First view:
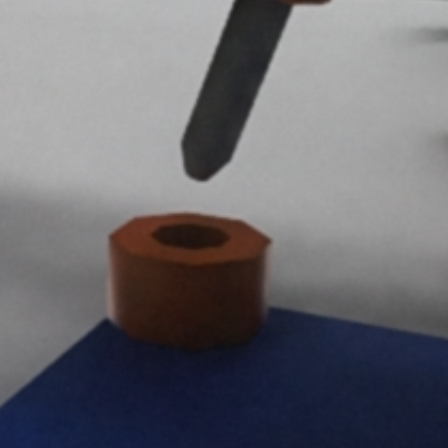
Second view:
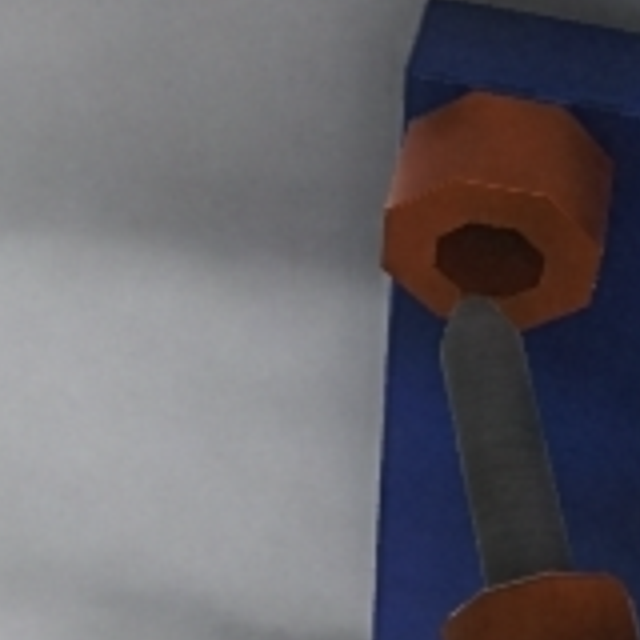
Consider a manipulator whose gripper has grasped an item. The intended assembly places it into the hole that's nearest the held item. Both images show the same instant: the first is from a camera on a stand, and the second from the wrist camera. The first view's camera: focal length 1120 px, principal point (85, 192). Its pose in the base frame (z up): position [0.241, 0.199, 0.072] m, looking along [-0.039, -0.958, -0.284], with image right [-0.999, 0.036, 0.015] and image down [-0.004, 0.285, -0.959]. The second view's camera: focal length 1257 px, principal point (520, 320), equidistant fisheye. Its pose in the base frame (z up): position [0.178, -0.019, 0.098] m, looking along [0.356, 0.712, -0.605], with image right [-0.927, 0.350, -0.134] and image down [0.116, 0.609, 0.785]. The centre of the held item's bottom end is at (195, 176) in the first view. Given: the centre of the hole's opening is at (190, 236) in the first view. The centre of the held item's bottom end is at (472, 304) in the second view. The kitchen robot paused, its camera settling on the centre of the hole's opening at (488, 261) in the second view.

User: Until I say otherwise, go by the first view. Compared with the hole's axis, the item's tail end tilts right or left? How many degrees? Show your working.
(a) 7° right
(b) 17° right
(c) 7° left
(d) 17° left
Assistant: Leading end at (195, 176)
20 mm back along its center line: (249, 40)
If it were straight, that would be at (202, 25)
The difference has a component of 46.7 px right
At about 7.96 px/mm, that's 46.7 / 7.96 = 5.9 mm
Its tail end leans asin(5.9 / 20) = 17° that way, so its leading end points left
Answer: b

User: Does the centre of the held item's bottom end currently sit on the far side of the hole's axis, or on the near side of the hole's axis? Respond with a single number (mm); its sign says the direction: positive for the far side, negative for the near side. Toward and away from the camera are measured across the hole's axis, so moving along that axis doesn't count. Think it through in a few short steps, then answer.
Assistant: The first view: leading end at (195, 176), hole at (190, 236)
The second view: leading end at (472, 304), hole at (488, 261)
Let g be the gap along the axis, d the offset away from the first view's camera, and s the offset to the right in the first view
s ≈ 0.4 mm
In the first view it looks 8.0 mm out along the axis: 0.95 g + 0.32 d = 8.0
In the second view it looks 4.0 mm out along the axis: 0.77 g - 0.6 d - 0.23 s = 4.0
Solving: g = 7.5 mm, d = 2.8 mm
Answer: 2.8

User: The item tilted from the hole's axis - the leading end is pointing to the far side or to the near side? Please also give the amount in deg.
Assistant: 10° to the far side
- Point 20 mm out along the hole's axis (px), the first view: (197, 87)
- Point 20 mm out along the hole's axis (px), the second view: (452, 445)
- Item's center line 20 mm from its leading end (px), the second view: (516, 514)
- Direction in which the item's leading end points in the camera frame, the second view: [-0.19, -0.83, 0.52]
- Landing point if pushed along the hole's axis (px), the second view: (485, 240)
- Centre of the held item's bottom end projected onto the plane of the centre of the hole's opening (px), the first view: (193, 229)

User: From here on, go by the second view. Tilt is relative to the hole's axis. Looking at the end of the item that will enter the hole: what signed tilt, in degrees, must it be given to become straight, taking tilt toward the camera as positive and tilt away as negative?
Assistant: -3°

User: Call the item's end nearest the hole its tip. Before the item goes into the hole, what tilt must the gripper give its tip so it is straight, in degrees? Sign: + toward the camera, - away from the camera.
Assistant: -3°
